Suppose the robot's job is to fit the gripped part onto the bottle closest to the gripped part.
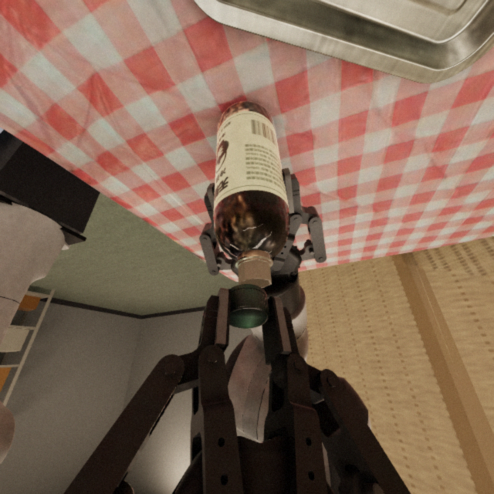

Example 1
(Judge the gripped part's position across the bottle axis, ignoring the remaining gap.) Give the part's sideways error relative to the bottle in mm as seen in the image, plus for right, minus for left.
-7.1 mm
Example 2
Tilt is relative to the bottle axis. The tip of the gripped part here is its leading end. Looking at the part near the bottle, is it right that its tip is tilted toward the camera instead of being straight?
No
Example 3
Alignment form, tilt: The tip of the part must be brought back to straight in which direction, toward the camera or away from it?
The tip must be brought back 20° toward the camera.
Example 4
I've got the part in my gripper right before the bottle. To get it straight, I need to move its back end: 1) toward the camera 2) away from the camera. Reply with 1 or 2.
2
